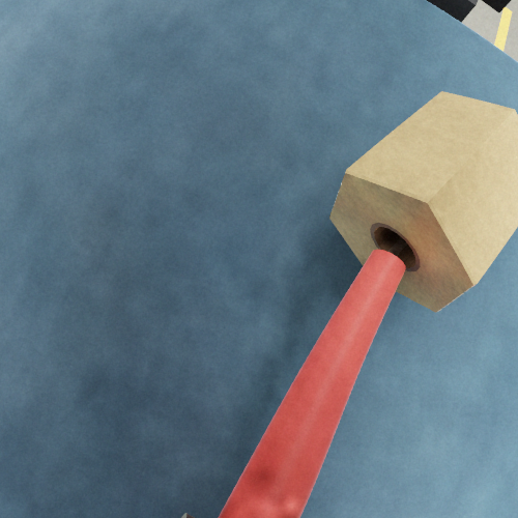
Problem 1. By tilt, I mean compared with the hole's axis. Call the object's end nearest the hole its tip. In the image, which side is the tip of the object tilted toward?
Left
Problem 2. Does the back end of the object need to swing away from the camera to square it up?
No
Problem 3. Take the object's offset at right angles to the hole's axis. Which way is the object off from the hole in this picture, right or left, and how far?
Right, 0.9 mm
